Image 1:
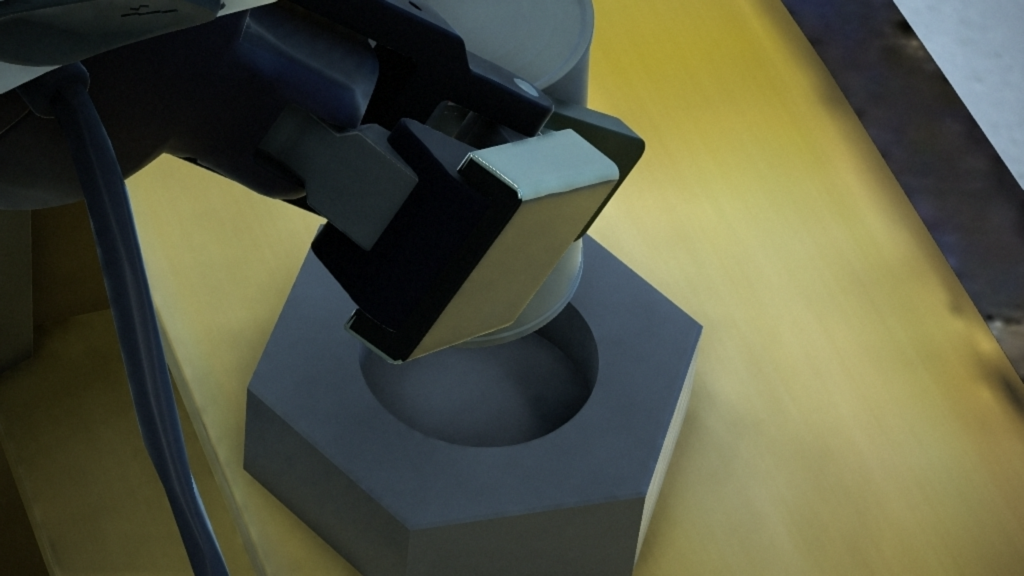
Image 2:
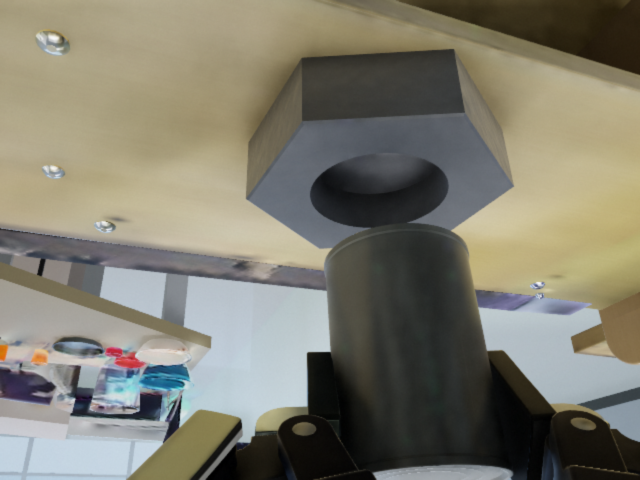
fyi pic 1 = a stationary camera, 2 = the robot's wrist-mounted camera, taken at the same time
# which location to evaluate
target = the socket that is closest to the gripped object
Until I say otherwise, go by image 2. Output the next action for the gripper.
Tilt the gripped object's tail end 3° away from the camera, pivoting on its leading end. Shift the gripped object 3.4 mm left and 3.3 mm away from the camera. Then guide it straight in.
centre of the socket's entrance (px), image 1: x=478, y=354
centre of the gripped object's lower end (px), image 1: x=464, y=257
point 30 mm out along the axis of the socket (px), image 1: x=491, y=244
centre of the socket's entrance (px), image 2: x=378, y=194
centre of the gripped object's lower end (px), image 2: x=395, y=262
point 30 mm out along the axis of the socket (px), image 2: x=385, y=278
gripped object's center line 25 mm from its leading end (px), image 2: x=405, y=340
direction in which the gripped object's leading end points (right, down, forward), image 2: [-0.04, -0.85, 0.52]
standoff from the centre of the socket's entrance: 26.4 mm
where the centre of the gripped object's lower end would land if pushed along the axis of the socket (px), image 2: x=388, y=187
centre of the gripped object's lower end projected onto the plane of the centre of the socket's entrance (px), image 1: x=453, y=354
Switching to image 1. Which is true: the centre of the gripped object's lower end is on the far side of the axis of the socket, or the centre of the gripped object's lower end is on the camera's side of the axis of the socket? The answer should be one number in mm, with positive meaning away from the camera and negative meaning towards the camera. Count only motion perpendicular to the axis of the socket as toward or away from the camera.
-0.6
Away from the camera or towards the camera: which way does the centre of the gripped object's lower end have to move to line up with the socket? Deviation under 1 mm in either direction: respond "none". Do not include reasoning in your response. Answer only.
none
